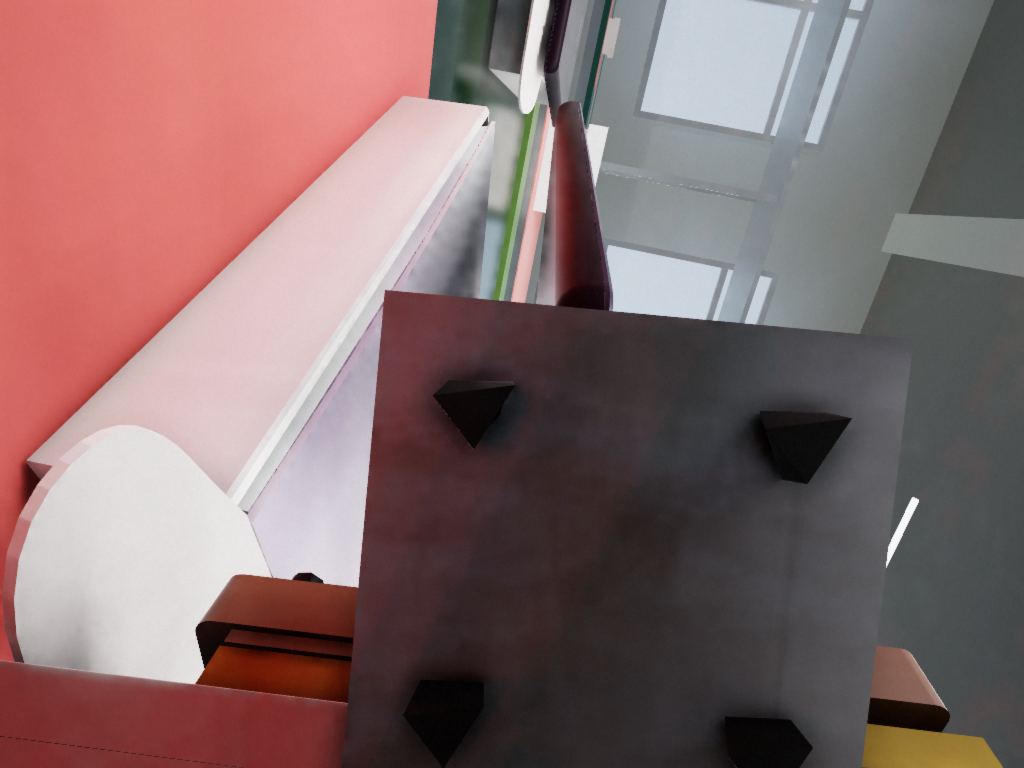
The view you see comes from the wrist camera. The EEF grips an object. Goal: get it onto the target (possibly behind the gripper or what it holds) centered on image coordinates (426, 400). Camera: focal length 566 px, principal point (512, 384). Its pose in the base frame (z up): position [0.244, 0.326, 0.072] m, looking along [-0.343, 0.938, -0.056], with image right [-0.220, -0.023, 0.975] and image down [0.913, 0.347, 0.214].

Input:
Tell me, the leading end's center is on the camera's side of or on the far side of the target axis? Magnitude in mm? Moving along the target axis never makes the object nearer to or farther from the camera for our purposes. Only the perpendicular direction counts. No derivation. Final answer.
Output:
camera's side, 4 mm

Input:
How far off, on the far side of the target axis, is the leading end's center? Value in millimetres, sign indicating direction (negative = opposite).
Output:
-4

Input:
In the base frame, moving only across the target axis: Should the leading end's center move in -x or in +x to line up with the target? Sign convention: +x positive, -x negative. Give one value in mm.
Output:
22

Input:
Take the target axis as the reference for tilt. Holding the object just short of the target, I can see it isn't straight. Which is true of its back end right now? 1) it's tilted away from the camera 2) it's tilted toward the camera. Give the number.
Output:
1

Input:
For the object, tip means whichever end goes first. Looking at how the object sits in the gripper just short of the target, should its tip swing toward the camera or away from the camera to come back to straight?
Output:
Its tip should swing 3° away from the camera.

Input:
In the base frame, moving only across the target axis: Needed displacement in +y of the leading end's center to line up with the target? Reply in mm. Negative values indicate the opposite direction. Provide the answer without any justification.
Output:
13

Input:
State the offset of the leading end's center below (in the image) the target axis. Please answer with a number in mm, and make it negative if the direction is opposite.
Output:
-25

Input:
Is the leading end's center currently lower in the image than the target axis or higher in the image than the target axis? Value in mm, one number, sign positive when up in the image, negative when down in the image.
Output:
25

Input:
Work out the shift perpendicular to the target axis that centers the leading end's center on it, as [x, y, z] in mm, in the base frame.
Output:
[22.2, 12.9, 0.0]

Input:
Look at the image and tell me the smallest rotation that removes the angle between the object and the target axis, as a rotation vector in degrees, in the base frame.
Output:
[0, 7, 0]

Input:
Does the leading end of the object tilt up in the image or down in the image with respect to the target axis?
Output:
down

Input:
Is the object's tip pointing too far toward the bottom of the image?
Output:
Yes

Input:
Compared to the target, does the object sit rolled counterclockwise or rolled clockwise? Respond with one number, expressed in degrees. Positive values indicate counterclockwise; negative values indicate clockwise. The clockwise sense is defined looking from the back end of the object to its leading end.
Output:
-8
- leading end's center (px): (536, 343)
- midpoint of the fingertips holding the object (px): (553, 451)
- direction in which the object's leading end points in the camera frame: [-1.00, -0.09, 0.01]
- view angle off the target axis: 79°
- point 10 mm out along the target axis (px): (456, 407)
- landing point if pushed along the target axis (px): (440, 322)
